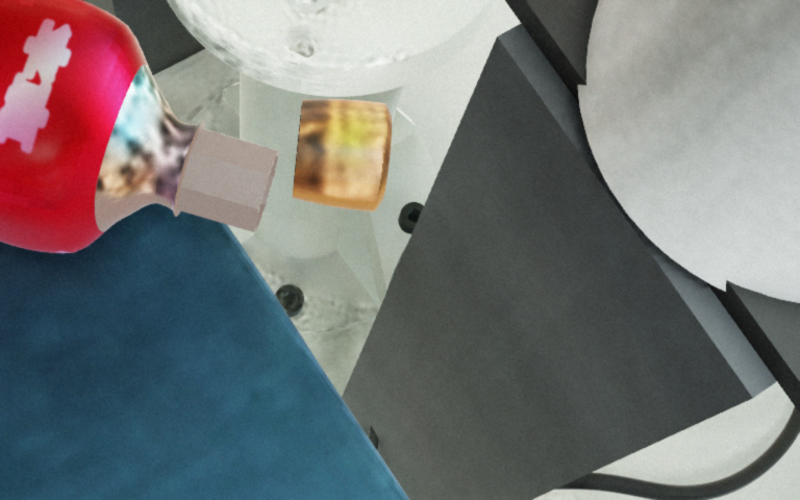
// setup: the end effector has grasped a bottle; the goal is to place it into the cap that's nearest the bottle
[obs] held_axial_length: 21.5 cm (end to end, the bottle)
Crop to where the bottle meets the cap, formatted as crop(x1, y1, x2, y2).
crop(0, 0, 430, 430)
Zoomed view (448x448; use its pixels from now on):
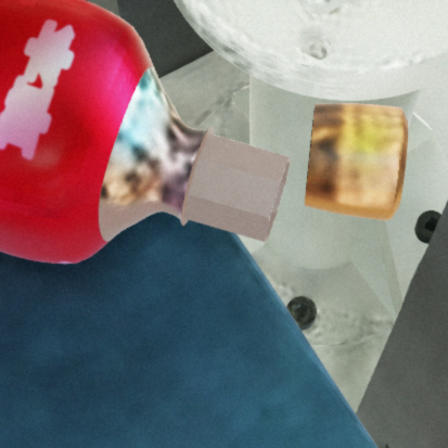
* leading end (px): x=278, y=199
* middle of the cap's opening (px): x=309, y=155
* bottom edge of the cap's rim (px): x=304, y=203
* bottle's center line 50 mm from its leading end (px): x=95, y=144
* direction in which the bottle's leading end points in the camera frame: [0.96, 0.29, 0.04]
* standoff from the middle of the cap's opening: 7.0 mm
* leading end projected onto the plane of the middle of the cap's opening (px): x=304, y=202
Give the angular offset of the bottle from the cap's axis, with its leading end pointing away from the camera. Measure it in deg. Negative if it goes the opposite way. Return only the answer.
-3.8
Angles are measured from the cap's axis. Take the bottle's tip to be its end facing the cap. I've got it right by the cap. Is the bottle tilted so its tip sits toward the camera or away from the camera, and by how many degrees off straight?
Tip toward the camera, 3.8°
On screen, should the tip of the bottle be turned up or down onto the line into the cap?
up
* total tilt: 11.2°
